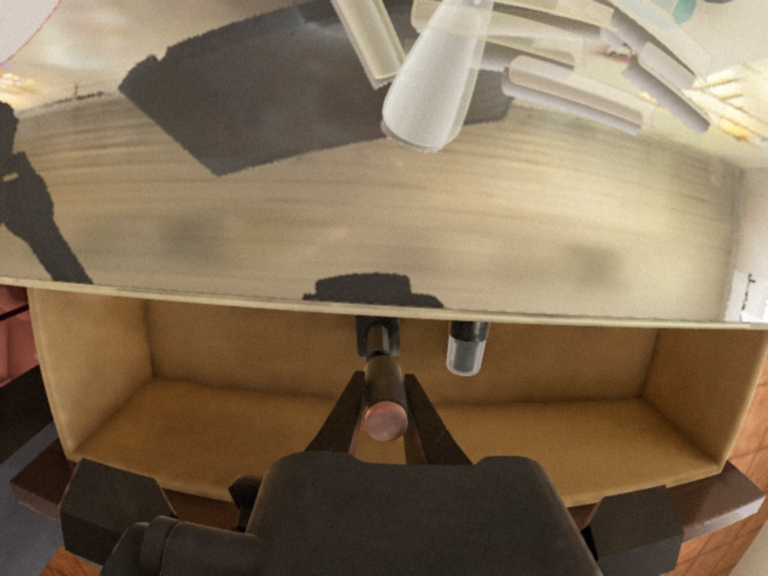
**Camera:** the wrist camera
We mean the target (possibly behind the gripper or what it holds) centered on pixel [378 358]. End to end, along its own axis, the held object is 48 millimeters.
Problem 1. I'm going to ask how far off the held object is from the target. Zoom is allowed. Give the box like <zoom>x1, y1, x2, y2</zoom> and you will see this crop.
<zoom>330, 310, 480, 460</zoom>
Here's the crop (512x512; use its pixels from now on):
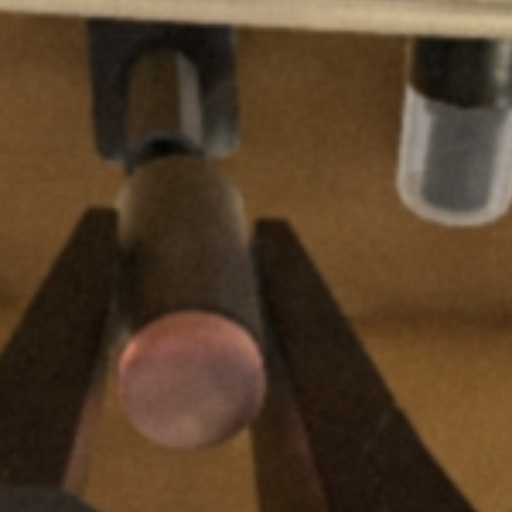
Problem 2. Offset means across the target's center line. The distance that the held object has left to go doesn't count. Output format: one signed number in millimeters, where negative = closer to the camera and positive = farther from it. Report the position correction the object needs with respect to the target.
3.7
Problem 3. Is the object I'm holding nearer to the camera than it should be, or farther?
It's nearer than it should be.
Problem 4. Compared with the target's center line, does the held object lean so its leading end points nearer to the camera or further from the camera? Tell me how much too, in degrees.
1 deg further
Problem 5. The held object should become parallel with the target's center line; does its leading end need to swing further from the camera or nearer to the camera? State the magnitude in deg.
1 deg nearer
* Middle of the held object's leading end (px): (178, 212)
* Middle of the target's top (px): (164, 167)
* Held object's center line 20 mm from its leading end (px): (183, 278)
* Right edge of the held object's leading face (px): (242, 210)
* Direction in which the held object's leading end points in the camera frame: [-0.03, -0.20, 0.98]
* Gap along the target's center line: 2.45 cm
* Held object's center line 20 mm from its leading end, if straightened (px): (182, 282)
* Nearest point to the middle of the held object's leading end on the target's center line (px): (166, 237)
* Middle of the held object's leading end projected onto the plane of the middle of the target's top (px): (175, 144)
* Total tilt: 2 deg
